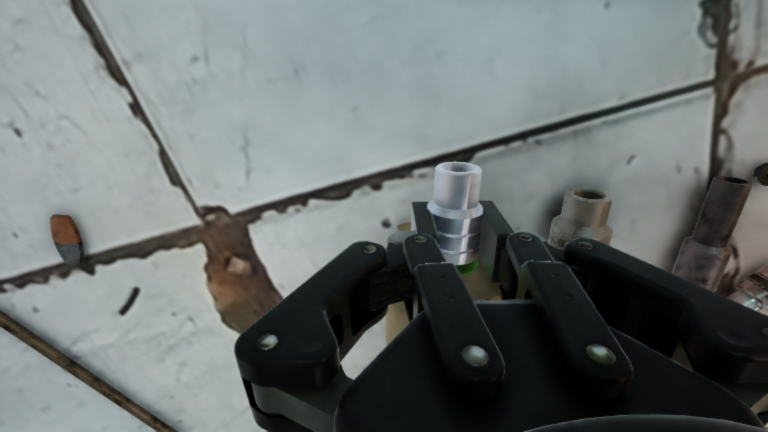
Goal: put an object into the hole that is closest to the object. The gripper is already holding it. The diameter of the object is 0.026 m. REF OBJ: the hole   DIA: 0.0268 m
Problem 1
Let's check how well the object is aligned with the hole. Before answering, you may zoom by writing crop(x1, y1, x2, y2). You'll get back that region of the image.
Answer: crop(370, 120, 540, 290)
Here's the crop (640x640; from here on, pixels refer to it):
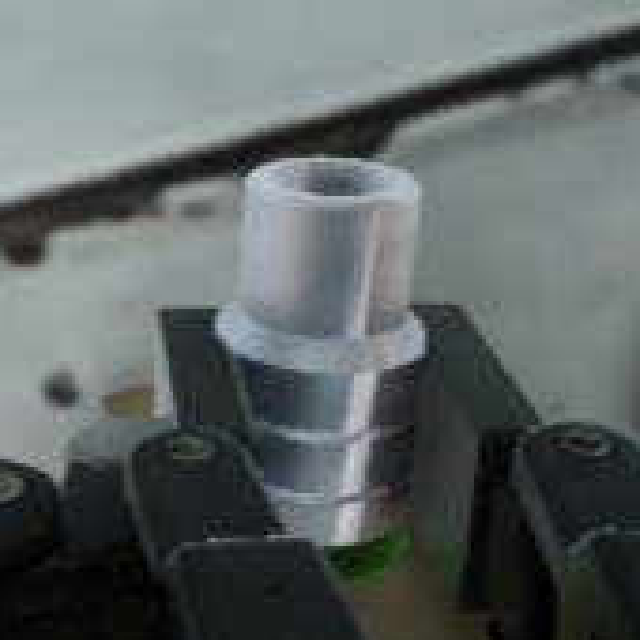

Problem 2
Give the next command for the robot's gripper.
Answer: Move the object 2.8 mm away from the viewer. Then guide it straight in.

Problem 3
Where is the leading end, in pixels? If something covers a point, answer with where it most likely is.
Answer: [306, 496]

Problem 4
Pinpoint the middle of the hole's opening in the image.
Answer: [301, 524]

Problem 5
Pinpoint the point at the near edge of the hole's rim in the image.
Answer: [297, 580]

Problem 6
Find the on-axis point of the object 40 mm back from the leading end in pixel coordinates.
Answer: [331, 196]

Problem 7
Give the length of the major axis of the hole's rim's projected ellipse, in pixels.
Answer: 207 px

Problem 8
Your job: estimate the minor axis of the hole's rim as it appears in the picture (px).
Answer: 103 px

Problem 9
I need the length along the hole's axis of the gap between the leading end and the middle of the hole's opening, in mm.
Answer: 5.8 mm

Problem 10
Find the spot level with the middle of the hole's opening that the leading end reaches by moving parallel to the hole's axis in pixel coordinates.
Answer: [303, 536]
